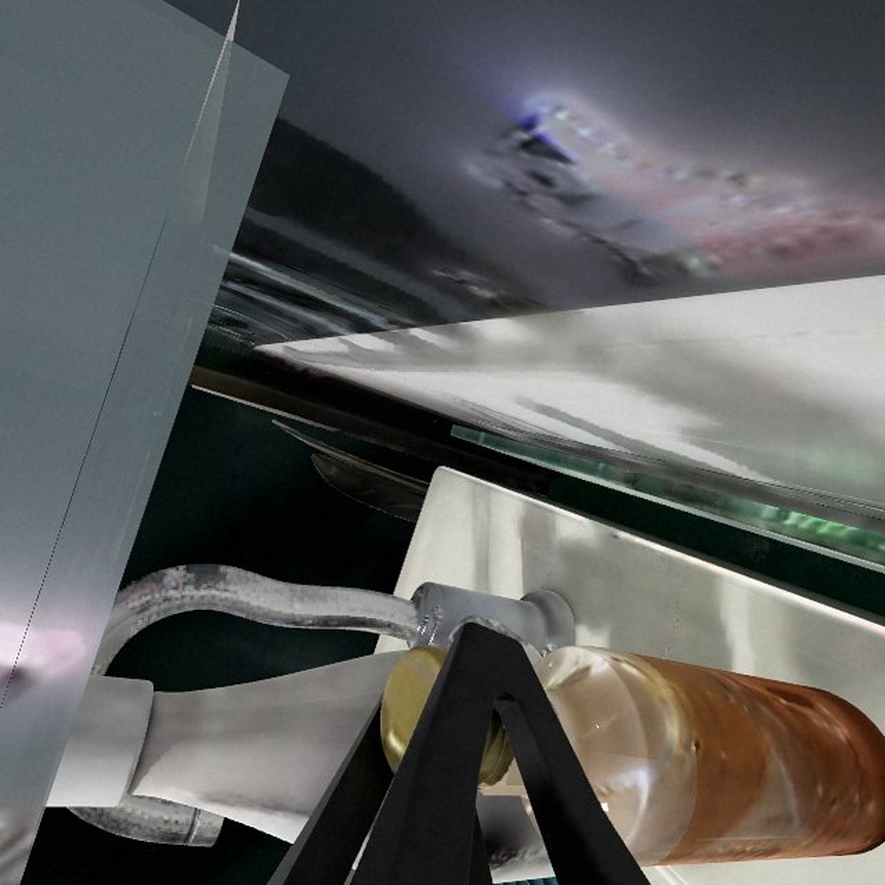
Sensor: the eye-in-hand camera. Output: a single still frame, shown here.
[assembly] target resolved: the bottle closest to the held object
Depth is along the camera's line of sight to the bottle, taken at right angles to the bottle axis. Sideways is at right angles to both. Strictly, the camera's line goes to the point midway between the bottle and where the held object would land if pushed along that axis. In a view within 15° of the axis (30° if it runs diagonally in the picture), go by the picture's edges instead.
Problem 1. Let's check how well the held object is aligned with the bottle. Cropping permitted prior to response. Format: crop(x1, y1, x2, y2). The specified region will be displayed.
crop(360, 600, 590, 830)
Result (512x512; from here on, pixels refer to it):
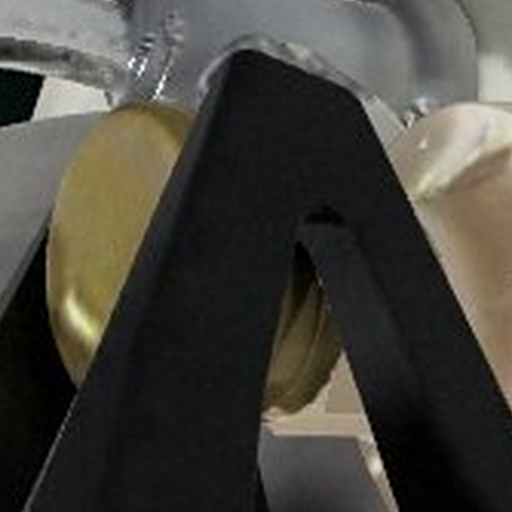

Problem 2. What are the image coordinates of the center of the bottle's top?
(280, 311)

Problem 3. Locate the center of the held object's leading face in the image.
(265, 263)

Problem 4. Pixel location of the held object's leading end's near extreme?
(358, 268)

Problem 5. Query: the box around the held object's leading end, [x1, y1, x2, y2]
[185, 119, 358, 422]

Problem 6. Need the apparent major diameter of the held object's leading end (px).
303 px

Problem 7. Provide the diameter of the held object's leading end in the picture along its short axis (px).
172 px

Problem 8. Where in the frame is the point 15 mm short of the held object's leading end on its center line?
(137, 252)

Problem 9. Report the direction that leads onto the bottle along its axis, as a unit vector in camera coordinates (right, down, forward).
[0.85, 0.29, 0.44]

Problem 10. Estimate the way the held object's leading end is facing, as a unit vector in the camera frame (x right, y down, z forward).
[0.81, 0.31, 0.50]

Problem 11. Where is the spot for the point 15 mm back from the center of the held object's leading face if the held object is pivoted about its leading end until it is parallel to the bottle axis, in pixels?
(130, 251)

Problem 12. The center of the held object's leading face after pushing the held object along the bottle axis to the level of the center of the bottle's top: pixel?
(311, 267)

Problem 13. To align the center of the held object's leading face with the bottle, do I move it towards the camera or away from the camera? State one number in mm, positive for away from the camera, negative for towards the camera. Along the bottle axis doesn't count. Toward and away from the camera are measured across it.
5.0

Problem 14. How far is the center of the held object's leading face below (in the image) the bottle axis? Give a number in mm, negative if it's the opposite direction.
-4.1

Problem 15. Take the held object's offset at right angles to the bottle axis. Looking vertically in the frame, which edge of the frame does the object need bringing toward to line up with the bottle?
The bottom edge

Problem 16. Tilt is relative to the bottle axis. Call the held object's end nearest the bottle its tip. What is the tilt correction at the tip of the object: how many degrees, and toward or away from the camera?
4° toward the camera

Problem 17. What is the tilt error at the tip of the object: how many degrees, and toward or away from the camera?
4° away from the camera

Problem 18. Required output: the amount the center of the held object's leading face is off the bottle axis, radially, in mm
6.5 mm
